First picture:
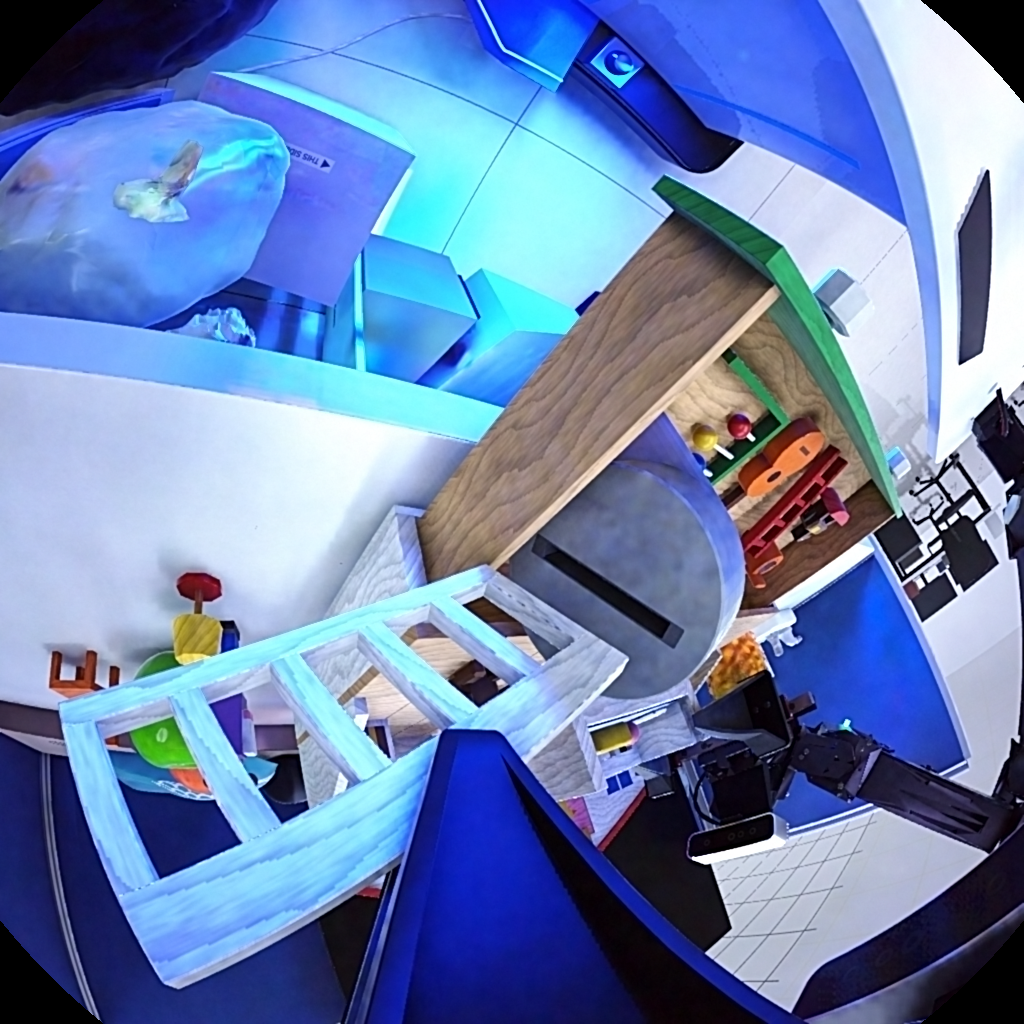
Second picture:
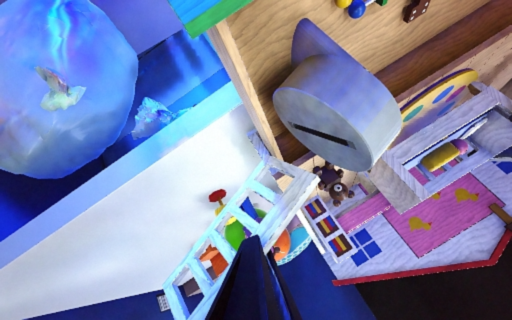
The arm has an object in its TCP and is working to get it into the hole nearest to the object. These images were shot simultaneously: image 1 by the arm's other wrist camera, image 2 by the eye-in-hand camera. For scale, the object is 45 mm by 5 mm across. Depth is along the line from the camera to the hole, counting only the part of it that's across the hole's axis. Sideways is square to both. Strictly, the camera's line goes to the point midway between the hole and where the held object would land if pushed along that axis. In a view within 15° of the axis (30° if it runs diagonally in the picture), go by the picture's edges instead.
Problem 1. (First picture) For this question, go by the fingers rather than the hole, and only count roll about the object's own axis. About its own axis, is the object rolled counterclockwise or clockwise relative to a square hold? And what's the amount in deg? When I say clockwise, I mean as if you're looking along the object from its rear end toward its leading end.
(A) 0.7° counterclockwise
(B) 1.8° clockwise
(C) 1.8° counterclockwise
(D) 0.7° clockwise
C
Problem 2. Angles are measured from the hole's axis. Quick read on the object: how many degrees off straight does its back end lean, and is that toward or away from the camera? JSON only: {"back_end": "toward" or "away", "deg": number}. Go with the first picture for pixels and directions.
{"back_end": "toward", "deg": 2.0}
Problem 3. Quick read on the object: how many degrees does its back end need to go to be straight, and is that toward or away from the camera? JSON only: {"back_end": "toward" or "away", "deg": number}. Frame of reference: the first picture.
{"back_end": "away", "deg": 2.0}
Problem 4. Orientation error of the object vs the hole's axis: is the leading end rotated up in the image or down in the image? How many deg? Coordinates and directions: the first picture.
Up, 3.3°
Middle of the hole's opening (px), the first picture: (602, 588)
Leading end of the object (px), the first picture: (549, 615)
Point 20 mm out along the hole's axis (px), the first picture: (563, 607)
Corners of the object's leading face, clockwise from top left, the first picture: (485, 563), (629, 656), (621, 672), (481, 578)
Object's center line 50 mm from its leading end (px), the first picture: (388, 705)
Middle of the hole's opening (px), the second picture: (317, 133)
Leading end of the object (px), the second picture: (290, 165)
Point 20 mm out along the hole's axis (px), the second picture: (296, 157)
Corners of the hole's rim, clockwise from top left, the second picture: (291, 122), (346, 140), (349, 146), (295, 128)
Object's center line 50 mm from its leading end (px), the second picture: (238, 233)
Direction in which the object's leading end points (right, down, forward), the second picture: [0.62, -0.77, 0.18]
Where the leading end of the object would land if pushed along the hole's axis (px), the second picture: (317, 133)
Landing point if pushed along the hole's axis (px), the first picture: (602, 589)
